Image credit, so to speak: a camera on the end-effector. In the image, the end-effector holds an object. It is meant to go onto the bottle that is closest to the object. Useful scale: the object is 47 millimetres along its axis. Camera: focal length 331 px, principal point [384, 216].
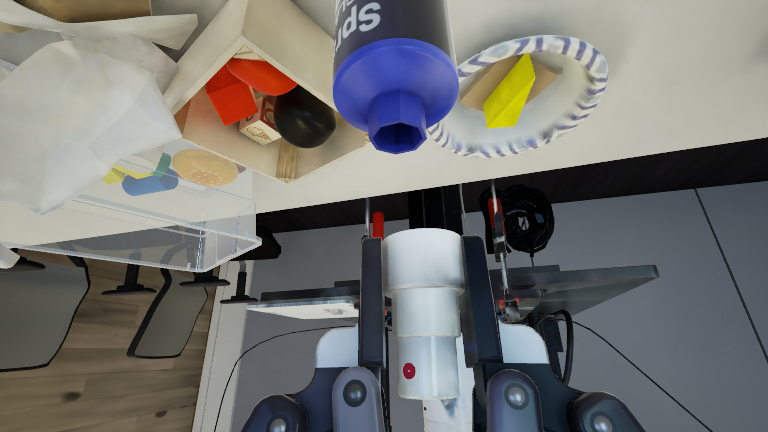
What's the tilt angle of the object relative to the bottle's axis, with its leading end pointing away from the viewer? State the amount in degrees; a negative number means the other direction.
1

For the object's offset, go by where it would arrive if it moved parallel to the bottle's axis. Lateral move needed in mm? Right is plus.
-6.4 mm

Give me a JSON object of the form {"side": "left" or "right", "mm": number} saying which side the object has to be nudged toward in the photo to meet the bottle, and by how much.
{"side": "left", "mm": 6.4}

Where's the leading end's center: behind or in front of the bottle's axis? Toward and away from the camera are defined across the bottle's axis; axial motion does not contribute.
behind

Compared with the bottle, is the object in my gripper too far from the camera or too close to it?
It's too far from the camera.

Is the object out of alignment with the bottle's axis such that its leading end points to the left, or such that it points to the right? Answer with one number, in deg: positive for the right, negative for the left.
0

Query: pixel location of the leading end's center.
[421, 241]

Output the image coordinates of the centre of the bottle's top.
[398, 138]

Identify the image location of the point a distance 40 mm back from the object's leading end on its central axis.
[429, 370]

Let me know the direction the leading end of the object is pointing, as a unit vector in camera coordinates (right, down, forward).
[-0.01, -0.92, 0.40]

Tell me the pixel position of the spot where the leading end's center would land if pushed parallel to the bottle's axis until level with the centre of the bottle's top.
[414, 143]

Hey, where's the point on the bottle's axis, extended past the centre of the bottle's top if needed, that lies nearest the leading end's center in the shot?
[402, 239]
